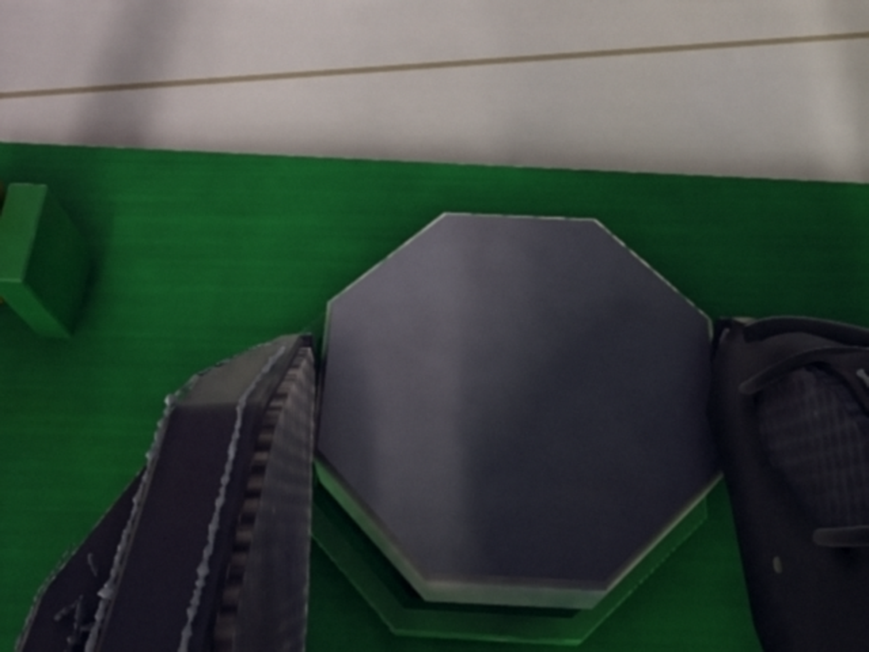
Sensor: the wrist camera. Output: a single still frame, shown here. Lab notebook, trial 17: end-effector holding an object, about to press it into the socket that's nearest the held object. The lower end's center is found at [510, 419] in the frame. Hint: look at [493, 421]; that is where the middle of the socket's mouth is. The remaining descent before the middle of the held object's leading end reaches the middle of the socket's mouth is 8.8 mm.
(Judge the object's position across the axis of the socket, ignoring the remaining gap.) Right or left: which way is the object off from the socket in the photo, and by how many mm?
Right, 2 mm

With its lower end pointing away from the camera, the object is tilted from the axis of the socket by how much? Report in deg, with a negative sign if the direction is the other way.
-3

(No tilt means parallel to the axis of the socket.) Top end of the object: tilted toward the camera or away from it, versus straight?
Away

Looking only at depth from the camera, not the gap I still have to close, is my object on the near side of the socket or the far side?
It's on the near side.

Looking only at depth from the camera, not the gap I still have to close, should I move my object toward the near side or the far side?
Toward the far side.
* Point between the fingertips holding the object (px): [513, 344]
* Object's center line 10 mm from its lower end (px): [517, 387]
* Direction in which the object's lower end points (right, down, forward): [0.00, 0.44, 0.90]
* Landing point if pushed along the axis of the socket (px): [505, 441]
